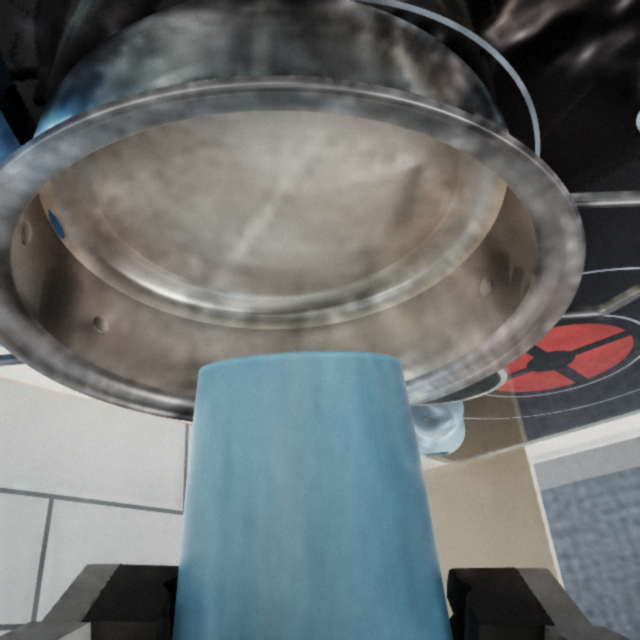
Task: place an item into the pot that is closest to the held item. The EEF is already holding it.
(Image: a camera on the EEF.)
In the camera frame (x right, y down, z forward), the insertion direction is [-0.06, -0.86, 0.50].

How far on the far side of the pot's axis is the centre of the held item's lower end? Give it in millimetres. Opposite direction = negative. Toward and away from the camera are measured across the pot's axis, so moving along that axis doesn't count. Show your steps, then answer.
Leading end at (300, 366), pot at (275, 322)
Gap along the axis ≈ 10.8 mm
Pushed straight in, it lands at (297, 308)
Its miss has a component of 12.7 px to the near side
Scale that way ≈ 2.99 px/mm
Offset = 12.7 / 2.99 = 4.2 mm
Answer: -4.2
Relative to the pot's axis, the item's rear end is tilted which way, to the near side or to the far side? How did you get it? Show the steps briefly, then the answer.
If it were straight, the item would be seen about 64° from end-on
It's seen about 82° from end-on
Its rear end leans 82 - 64 = 18° to the far side, so its leading end points to the near side
Answer: far side
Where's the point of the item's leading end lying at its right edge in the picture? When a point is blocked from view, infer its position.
(400, 362)
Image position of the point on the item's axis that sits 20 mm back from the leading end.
(306, 497)
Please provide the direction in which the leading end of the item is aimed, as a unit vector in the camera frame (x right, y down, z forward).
[-0.05, -0.98, 0.21]
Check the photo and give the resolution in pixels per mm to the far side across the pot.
2.9
